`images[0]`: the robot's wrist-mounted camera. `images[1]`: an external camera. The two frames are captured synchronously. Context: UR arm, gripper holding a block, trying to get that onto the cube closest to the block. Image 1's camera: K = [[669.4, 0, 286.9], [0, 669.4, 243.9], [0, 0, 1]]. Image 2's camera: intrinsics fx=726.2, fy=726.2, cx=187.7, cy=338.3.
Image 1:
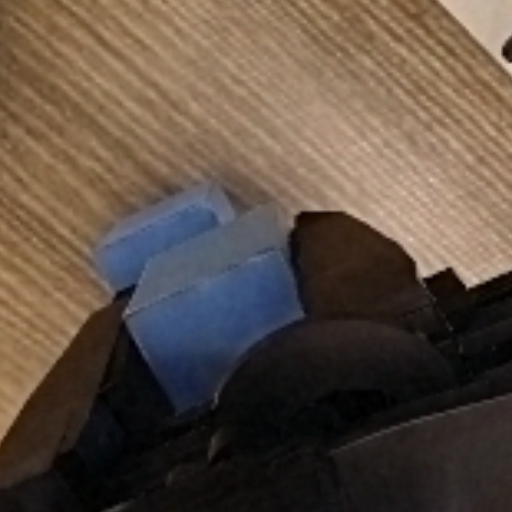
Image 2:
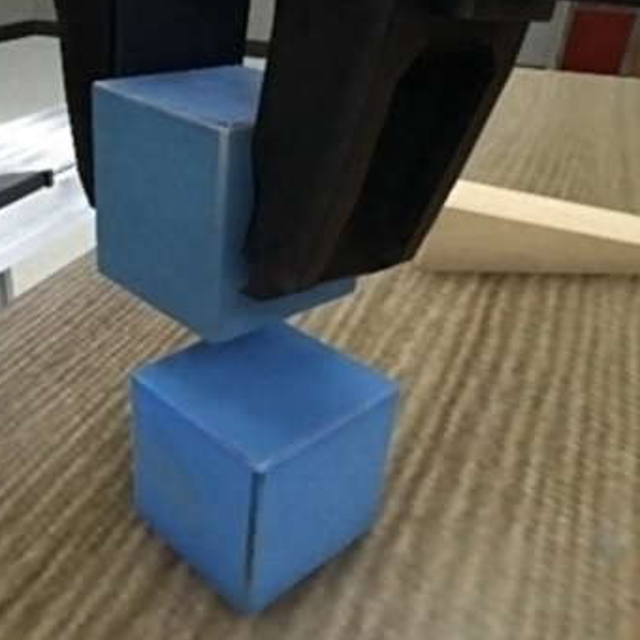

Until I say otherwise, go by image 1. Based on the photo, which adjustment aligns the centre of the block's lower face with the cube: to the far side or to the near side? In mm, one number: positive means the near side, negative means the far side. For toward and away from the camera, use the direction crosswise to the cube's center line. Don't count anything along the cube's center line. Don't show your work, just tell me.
-5.4
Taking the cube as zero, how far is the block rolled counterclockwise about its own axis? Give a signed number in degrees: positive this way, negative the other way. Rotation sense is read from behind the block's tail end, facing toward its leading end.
-0.4
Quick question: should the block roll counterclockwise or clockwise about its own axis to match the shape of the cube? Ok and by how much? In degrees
0.4 deg counterclockwise
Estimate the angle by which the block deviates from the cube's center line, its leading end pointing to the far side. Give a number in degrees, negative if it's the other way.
-1.5
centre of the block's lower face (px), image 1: (241, 289)
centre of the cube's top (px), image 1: (180, 285)
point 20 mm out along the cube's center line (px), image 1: (168, 320)
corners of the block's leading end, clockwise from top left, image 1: (144, 259), (276, 198), (334, 318), (209, 373)
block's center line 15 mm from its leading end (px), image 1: (239, 319)
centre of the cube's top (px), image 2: (262, 376)
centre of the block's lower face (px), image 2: (224, 282)
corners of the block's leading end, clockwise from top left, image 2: (94, 272), (229, 233), (357, 293), (217, 350)
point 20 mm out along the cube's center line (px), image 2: (272, 254)
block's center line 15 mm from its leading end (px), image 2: (230, 191)
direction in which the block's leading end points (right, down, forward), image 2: [-0.04, 0.86, 0.50]
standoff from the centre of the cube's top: 9.3 mm
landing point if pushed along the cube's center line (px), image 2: (222, 333)
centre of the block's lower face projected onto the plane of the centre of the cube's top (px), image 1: (242, 275)
